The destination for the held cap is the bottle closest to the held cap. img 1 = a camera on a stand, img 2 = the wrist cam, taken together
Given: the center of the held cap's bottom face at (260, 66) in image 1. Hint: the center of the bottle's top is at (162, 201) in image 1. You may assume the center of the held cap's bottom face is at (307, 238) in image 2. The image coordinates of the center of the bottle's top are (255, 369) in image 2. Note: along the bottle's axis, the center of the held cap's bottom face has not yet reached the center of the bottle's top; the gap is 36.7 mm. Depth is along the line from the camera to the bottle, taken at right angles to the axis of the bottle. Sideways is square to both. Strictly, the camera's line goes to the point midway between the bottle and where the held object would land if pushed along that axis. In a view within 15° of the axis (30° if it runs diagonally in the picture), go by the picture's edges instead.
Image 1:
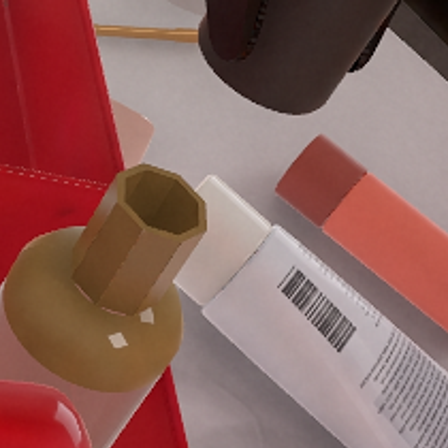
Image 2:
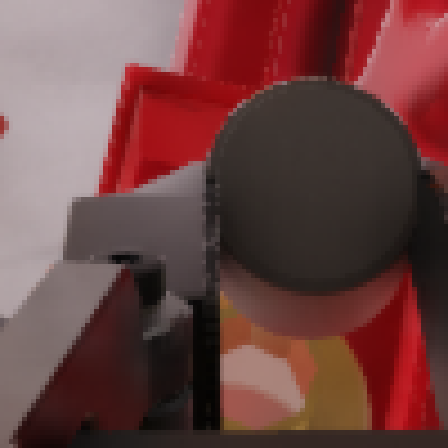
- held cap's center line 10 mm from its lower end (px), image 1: (294, 14)
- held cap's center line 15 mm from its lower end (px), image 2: (312, 202)
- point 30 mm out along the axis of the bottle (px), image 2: (271, 308)
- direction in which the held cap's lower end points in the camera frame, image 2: [0.01, 0.44, 0.90]
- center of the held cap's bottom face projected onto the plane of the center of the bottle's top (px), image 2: (284, 319)
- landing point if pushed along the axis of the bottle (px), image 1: (156, 228)

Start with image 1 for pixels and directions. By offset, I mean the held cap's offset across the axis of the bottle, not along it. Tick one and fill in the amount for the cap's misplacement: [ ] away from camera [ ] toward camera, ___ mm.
Toward camera, 7 mm

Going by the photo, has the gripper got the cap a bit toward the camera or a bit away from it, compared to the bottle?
A bit toward the camera, 7 mm.
